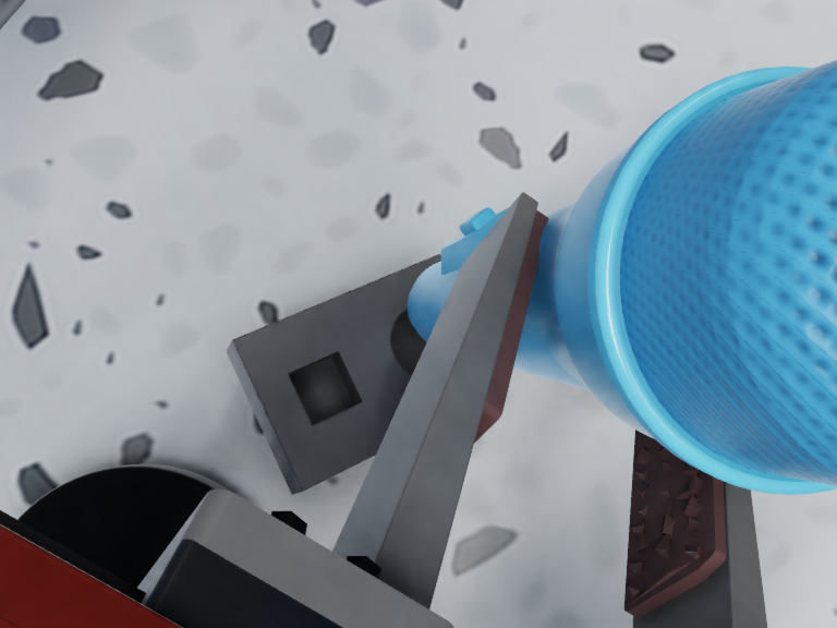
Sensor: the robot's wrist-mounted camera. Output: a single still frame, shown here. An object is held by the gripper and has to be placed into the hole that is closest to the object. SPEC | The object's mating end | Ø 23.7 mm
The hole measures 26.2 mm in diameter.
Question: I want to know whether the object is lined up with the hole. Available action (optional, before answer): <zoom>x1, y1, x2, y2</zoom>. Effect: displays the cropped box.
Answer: <zoom>320, 140, 560, 380</zoom>
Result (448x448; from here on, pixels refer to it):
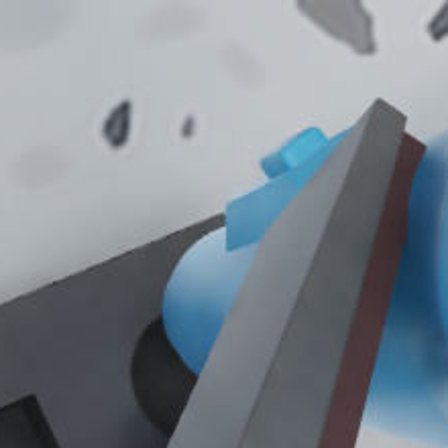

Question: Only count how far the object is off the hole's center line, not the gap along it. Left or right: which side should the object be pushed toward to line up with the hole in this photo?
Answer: left

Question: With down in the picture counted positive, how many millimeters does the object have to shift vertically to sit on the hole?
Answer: 11 mm

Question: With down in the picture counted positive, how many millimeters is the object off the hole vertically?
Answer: -11 mm

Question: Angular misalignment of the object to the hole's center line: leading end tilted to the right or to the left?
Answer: right

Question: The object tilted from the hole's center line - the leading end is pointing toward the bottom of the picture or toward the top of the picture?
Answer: up

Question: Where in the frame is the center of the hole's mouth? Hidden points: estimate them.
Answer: (199, 375)

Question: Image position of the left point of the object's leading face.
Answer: (160, 306)

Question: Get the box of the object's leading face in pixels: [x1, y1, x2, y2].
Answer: [160, 248, 282, 373]

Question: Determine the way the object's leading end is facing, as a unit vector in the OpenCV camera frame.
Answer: [-0.19, 0.01, 0.98]

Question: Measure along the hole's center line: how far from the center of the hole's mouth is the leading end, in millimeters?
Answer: 5 mm

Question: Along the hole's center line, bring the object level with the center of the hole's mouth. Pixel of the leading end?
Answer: (214, 316)
